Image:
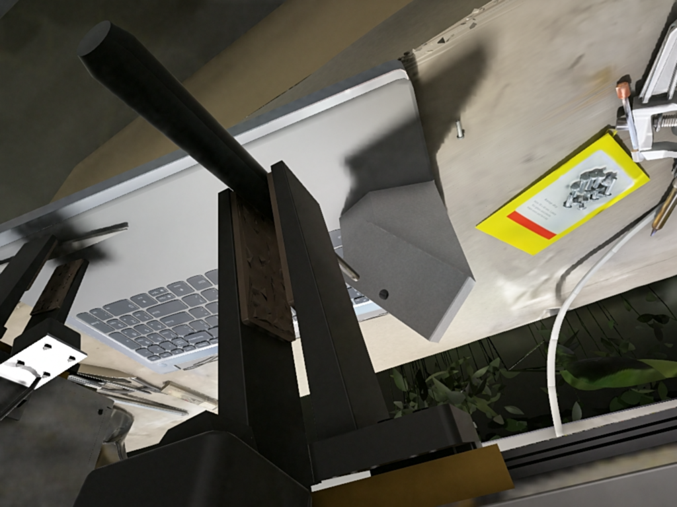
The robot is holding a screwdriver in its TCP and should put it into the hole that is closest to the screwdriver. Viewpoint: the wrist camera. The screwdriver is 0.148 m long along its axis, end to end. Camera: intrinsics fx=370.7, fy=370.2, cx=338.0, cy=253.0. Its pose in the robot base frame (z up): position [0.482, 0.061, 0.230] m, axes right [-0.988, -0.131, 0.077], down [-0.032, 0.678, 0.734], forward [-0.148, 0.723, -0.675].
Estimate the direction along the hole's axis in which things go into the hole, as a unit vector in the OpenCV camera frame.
[0.50, 0.25, 0.83]
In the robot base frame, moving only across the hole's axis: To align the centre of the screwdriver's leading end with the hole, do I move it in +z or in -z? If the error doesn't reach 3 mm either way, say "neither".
+z
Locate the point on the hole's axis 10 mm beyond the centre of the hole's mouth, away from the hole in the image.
(376, 291)
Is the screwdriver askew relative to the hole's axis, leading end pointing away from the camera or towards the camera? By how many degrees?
away, 3°
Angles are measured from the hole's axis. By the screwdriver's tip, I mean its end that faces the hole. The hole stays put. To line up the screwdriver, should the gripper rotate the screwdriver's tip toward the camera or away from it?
Rotate the tip 3° toward the camera.
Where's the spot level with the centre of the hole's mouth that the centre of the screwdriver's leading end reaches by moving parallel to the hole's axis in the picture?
(375, 287)
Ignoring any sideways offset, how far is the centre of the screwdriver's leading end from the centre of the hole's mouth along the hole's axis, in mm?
21.1 mm
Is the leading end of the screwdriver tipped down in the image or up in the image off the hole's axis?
down
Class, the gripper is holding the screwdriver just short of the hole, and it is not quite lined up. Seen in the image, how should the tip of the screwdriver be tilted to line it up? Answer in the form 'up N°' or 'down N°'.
up 9°
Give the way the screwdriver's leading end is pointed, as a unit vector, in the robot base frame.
[-0.53, 0.81, -0.26]
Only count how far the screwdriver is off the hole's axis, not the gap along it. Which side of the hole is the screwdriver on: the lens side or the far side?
the far side
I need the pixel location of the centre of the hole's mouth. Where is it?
(383, 294)
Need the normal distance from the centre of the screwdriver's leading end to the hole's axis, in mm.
6.9 mm
